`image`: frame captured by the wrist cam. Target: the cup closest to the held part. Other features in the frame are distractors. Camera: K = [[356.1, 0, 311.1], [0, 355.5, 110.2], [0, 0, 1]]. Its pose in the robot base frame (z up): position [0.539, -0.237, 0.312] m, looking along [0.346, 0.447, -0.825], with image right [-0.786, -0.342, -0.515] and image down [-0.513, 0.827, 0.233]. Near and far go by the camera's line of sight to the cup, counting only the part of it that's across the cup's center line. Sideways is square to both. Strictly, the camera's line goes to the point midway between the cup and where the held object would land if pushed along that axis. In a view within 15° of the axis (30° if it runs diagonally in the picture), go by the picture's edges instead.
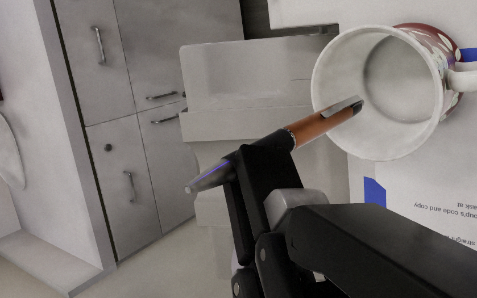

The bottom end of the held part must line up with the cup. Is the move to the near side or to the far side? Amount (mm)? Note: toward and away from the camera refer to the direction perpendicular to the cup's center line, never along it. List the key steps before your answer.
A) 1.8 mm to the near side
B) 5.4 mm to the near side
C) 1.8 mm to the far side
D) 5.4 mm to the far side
Leading end at [360, 102], cup at [370, 94]
Gap along the axis ≈ 7.5 mm
Pushed straight in, it lands at [364, 99]
Its miss has a component of 7.3 px to the far side
Scale that way ≈ 1.36 px/mm
Offset = 7.3 / 1.36 = 5.4 mm
So: B

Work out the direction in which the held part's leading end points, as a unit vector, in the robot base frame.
[-0.01, 0.00, -1.00]

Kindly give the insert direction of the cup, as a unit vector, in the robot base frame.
[0.00, 0.00, -1.00]

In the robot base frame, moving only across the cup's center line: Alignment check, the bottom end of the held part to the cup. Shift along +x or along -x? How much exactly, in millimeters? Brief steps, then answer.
Move toward the bottom of the picture ≈ -1.2 mm, along [-0.83, 0.55, 0.00]
Move to the far side ≈ -5.4 mm, along [0.55, 0.83, 0.00]
x: -1.2 × -0.83 + -5.4 × 0.55 = -2.0 mm
So: 2.0 mm -x

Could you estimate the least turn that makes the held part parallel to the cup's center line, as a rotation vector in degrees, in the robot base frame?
[0, -1, 0]

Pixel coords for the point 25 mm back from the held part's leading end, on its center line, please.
[343, 111]

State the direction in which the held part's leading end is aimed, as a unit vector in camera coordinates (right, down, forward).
[0.52, -0.23, 0.82]

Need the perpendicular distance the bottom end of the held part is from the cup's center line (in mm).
5.5

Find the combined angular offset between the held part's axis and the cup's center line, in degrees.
1
